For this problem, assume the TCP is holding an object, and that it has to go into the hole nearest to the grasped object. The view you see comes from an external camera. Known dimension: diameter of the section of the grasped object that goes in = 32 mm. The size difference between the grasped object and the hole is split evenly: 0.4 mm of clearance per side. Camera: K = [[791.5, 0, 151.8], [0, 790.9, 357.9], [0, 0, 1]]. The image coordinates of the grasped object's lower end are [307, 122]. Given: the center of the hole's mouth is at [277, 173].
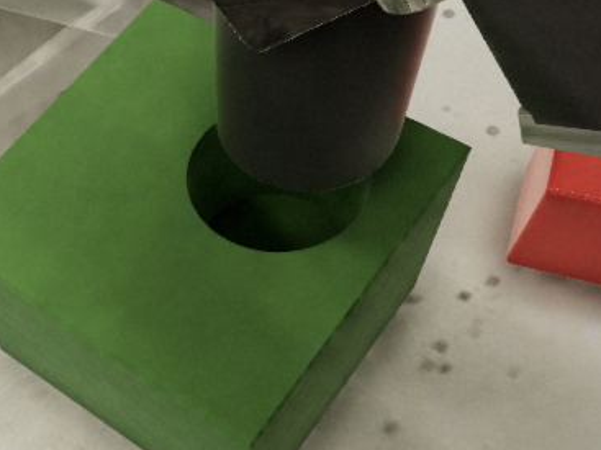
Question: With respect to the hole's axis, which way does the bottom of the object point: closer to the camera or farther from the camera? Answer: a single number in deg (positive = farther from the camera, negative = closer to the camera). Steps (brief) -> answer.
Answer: Bottom at [307, 122]
10 mm back along its center line: [312, 79]
If it were straight, that would be at [312, 81]
The difference has a component of 1.5 px farther from the camera
At about 4.72 px/mm, that's 1.5 / 4.72 = 0.3 mm
Its top leans asin(0.3 / 10) = 2° that way, so its bottom points closer to the camera
Final answer: -2

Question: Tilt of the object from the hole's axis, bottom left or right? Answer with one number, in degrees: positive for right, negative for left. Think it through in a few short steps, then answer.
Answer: Bottom at [307, 122]
10 mm back along its center line: [312, 79]
If it were straight, that would be at [312, 81]
The difference has a component of 0.6 px right
At about 6.21 px/mm, that's 0.6 / 6.21 = 0.1 mm
Its top leans asin(0.1 / 10) = 1° that way, so its bottom points left
Final answer: -1

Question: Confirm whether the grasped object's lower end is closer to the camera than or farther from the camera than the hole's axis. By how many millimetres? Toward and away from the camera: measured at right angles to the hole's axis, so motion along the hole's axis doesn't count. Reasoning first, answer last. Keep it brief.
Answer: Bottom at [307, 122], hole at [277, 173]
Gap along the axis ≈ 6.5 mm
Pushed straight in, it lands at [304, 146]
Its miss has a component of 28.7 px farther from the camera
Scale that way ≈ 4.48 px/mm
Offset = 28.7 / 4.48 = 6.4 mm
Final answer: 6.4 mm farther

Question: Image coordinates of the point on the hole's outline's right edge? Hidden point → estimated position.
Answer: [371, 179]

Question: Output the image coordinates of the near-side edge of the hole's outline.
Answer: [269, 251]

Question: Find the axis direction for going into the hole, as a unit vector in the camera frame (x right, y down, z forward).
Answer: [0.10, 0.41, 0.91]

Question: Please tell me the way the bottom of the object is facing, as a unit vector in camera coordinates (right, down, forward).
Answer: [0.08, 0.44, 0.90]
